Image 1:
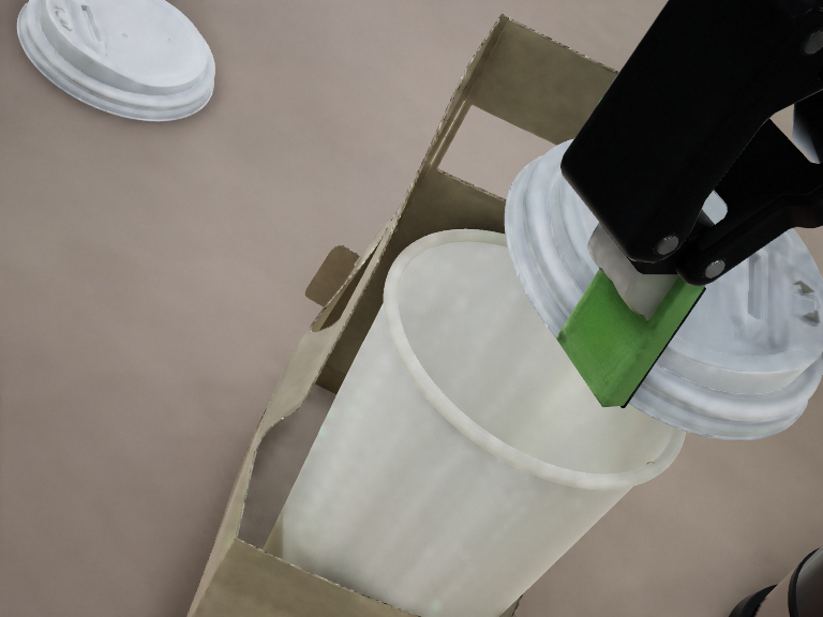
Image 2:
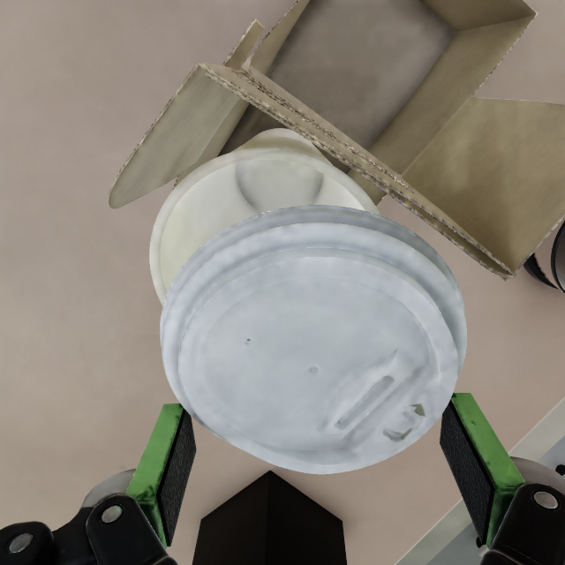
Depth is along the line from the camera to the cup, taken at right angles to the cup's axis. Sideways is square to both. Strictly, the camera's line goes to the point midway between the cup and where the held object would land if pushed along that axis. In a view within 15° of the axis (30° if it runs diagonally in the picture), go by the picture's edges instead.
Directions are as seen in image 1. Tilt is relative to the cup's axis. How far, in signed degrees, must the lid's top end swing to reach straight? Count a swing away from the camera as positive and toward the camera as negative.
+3°
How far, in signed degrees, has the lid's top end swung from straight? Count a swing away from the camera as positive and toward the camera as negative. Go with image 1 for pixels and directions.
-3°
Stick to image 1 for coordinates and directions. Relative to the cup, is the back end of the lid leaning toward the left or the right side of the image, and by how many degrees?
Toward the right side, 4 degrees
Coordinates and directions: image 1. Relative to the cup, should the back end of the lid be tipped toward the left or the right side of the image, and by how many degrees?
Toward the left side, 4 degrees
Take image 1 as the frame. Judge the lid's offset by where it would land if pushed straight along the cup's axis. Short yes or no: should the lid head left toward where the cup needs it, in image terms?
Yes
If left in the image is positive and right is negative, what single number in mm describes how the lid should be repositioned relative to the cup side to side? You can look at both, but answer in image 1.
+15.6 mm
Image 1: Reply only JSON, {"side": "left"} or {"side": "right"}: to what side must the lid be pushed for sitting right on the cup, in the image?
{"side": "left"}
